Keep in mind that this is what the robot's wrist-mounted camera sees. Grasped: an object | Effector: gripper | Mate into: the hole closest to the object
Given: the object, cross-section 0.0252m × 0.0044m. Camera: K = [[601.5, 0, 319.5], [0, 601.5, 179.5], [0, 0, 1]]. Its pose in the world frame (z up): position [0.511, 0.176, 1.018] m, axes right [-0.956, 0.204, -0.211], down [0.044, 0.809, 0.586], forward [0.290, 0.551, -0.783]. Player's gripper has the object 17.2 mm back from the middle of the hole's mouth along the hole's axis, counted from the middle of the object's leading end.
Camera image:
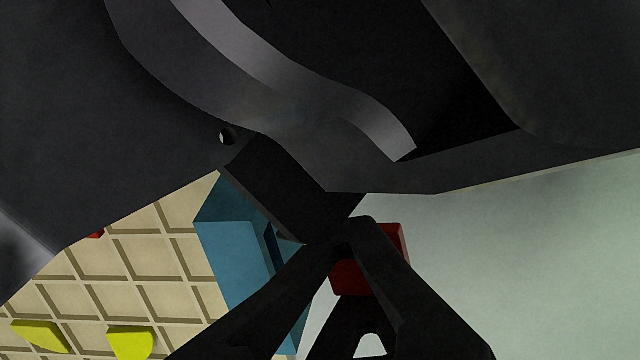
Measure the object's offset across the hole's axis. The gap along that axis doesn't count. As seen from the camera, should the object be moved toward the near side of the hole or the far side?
far

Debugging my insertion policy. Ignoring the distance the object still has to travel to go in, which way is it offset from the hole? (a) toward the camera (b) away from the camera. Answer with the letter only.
a

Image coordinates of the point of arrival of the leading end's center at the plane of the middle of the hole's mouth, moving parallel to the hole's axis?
(272, 261)

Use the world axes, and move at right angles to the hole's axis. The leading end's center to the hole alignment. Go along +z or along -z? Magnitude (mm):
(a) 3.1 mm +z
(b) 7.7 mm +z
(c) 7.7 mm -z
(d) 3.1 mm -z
d

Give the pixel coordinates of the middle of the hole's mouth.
(277, 260)

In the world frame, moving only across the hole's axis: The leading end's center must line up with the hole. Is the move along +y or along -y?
+y

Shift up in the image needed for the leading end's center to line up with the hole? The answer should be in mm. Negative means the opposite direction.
+0.2

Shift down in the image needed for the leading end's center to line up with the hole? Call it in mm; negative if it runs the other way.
-0.2

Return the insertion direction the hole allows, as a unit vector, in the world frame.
[1.00, 0.00, 0.00]

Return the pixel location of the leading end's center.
(325, 261)

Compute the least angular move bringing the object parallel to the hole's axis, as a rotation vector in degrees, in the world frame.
[0, -4, -3]

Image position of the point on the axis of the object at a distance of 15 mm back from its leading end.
(373, 261)

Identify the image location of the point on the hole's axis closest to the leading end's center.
(329, 260)

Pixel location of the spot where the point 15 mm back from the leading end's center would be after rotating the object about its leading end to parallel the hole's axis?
(374, 261)

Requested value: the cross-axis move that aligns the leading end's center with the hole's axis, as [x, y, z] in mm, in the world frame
[0.0, 2.6, -3.1]

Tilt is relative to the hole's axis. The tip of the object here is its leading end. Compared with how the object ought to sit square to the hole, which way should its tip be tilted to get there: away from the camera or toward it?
Toward it

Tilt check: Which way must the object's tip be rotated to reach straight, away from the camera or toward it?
The tip must be rotated 5.1° toward the camera.
